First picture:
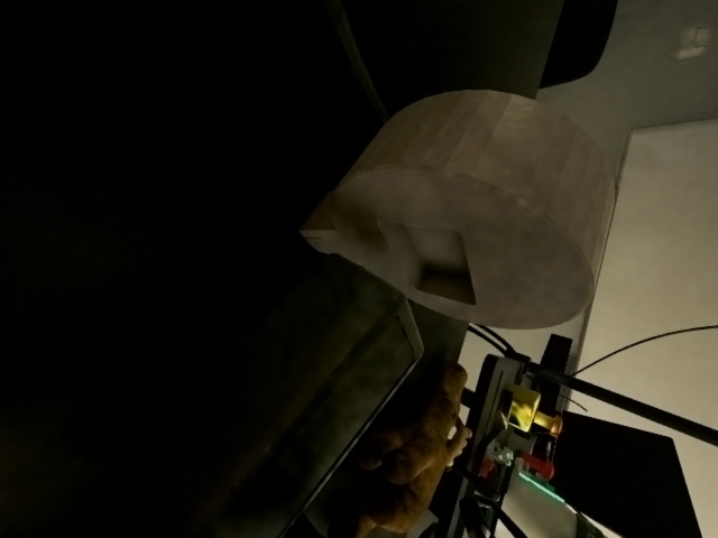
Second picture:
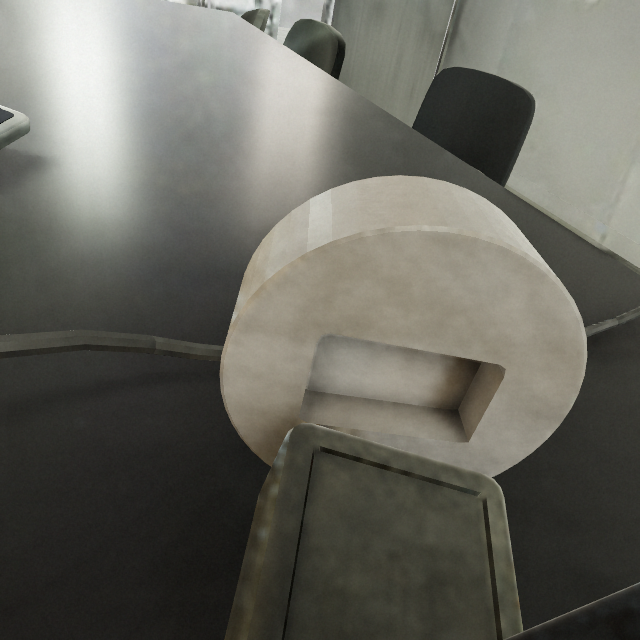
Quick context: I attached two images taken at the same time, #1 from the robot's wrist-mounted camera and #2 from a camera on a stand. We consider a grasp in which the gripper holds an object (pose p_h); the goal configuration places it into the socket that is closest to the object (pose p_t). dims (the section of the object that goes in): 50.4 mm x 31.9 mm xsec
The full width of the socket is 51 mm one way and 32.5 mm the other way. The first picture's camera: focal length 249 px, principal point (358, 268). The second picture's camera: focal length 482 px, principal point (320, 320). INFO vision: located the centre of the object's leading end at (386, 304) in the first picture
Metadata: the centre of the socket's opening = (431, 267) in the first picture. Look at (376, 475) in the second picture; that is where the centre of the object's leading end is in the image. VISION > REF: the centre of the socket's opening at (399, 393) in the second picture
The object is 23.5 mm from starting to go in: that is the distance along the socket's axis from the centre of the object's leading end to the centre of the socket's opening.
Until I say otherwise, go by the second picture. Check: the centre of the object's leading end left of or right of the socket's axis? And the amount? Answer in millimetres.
8.6 mm left

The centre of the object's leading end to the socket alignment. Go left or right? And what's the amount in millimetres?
8.6 mm right

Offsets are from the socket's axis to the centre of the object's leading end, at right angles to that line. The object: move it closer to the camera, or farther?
Closer
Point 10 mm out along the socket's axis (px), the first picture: (420, 287)
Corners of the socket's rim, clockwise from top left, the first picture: (374, 221), (460, 229), (480, 307), (414, 289)
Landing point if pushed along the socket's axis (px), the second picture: (369, 405)

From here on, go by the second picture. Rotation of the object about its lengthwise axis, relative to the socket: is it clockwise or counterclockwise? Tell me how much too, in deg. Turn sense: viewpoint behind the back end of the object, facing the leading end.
6.0° clockwise
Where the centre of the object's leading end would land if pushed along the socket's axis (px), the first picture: (413, 254)
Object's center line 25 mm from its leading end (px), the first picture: (341, 357)

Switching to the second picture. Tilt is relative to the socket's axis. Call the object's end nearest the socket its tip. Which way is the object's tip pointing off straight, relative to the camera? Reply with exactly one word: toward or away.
toward
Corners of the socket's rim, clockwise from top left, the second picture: (319, 331), (512, 362), (466, 445), (297, 421)
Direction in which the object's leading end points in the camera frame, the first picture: [0.66, -0.70, 0.27]
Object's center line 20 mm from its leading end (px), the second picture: (372, 563)
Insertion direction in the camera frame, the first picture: [0.50, -0.80, 0.33]

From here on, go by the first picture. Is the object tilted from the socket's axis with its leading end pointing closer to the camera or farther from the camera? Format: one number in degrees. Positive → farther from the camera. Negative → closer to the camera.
-0.8

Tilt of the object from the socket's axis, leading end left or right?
Right

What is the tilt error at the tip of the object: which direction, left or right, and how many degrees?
Right, 11.1°
